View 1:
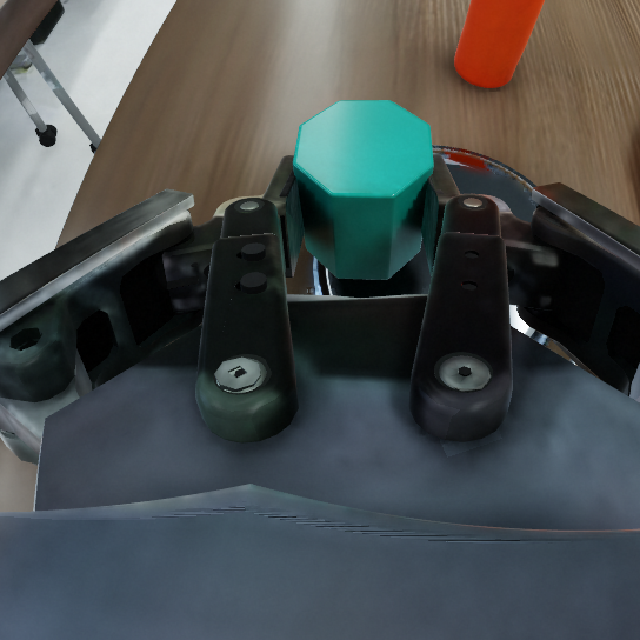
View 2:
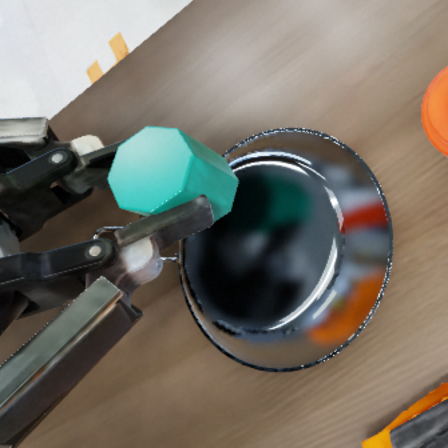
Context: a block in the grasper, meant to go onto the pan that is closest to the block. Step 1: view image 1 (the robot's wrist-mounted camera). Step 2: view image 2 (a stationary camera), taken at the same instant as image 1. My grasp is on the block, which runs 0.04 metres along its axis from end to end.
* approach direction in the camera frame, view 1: [0.02, 0.52, 0.85]
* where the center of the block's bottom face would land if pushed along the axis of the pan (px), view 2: (225, 196)
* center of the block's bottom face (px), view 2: (201, 191)
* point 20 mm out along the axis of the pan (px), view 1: (458, 227)

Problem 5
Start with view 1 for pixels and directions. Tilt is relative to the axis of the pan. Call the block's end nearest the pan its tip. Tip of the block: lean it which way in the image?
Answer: Left
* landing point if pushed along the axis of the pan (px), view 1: (364, 254)

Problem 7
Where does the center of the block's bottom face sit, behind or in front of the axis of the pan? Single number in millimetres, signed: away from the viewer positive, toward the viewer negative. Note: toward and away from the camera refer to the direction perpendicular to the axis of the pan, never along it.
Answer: -8

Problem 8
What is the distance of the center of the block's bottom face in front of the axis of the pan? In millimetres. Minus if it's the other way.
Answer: 8
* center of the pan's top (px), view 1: (449, 253)
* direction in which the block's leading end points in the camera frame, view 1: [0.02, 0.65, 0.76]
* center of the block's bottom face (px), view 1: (364, 230)
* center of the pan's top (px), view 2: (253, 242)
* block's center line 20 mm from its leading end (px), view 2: (177, 180)

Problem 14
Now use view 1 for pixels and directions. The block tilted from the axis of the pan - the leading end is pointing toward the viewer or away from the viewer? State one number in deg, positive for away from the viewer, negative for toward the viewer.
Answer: -8.8

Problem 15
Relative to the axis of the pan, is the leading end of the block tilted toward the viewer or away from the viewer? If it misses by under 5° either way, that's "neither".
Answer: toward
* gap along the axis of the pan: 19 mm
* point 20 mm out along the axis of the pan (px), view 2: (229, 241)

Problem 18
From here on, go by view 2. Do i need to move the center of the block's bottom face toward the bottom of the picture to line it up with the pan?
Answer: yes

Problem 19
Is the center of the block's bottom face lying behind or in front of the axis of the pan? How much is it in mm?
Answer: 23 mm behind

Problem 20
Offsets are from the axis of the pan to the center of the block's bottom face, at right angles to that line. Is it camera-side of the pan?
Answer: No.

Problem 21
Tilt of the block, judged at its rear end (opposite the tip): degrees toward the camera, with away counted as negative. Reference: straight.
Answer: 6.0°
